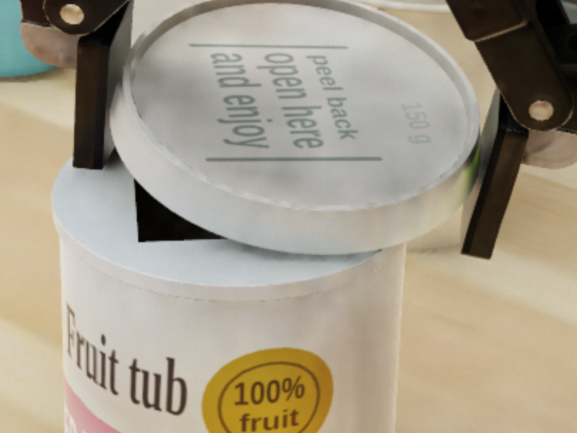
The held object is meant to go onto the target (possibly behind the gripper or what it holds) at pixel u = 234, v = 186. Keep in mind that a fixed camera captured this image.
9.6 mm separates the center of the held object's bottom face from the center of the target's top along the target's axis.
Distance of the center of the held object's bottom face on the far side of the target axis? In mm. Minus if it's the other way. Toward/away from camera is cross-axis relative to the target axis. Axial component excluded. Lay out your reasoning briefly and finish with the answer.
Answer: Lower end at (296, 126), target at (234, 186)
Gap along the axis ≈ 9.6 mm
Pushed straight on, it lands at (295, 166)
Its miss has a component of 22.1 px to the far side
Scale that way ≈ 2.17 px/mm
Offset = 22.1 / 2.17 = 10.2 mm
So: 10.2
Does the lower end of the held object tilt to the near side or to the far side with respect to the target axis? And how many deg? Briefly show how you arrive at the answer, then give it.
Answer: Lower end at (296, 126)
10 mm back along its center line: (303, 88)
If it were straight, that would be at (298, 83)
The difference has a component of 4.4 px to the near side
At about 1.94 px/mm, that's 4.4 / 1.94 = 2.3 mm
Its top leans asin(2.3 / 10) = 13° that way, so its lower end points to the far side
So: Far side, 13°
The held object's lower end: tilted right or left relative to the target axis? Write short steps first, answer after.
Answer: Lower end at (296, 126)
10 mm back along its center line: (303, 88)
If it were straight, that would be at (298, 83)
The difference has a component of 4.6 px right
At about 4.79 px/mm, that's 4.6 / 4.79 = 1.0 mm
Its top leans asin(1.0 / 10) = 6° that way, so its lower end points left
So: Left
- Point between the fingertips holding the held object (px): (279, 223)
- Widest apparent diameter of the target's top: 361 px
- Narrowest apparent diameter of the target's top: 169 px
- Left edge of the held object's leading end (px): (110, 106)
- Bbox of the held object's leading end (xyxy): [109, 19, 480, 256]
